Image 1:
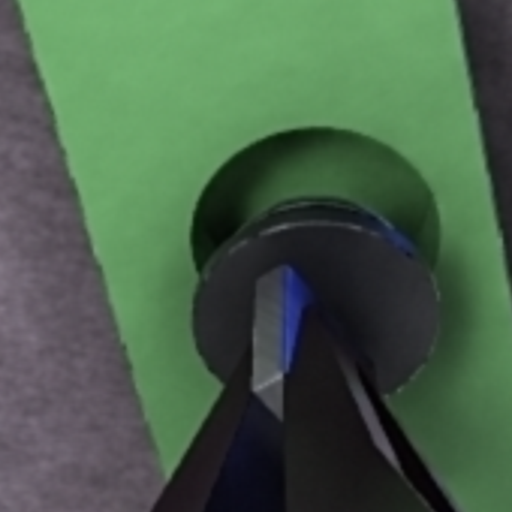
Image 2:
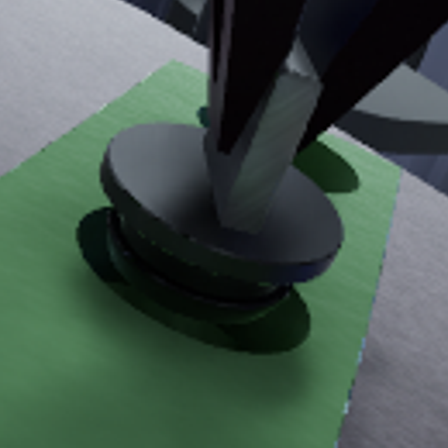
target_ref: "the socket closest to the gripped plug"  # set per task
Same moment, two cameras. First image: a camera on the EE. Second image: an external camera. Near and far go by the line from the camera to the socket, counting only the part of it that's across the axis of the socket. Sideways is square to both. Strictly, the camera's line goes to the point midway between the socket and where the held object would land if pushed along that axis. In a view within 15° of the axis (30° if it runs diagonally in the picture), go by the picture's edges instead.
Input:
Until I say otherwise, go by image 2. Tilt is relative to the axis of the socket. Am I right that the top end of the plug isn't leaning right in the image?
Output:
Yes
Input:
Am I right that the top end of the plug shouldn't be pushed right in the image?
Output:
No
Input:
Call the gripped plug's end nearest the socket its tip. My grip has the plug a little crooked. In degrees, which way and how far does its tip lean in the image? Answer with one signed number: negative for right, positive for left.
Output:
-1.8°
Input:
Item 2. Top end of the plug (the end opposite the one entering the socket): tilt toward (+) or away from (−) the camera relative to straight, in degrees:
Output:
5.5°
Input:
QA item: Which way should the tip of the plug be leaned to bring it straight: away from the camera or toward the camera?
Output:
The tip should be leaned 5.5° toward the camera.
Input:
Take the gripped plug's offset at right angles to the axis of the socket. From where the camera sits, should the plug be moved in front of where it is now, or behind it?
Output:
behind
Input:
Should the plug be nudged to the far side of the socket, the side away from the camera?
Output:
Yes
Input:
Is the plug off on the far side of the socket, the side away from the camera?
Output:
No
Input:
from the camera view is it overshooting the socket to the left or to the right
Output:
to the left
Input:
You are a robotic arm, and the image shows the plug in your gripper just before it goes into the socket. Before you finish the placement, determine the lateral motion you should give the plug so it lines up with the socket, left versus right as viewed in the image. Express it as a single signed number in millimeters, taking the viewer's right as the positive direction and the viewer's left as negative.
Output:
+1 mm
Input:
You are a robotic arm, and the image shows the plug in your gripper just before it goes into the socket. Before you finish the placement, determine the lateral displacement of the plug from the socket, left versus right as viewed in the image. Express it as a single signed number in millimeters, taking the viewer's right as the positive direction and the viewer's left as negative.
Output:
-1 mm
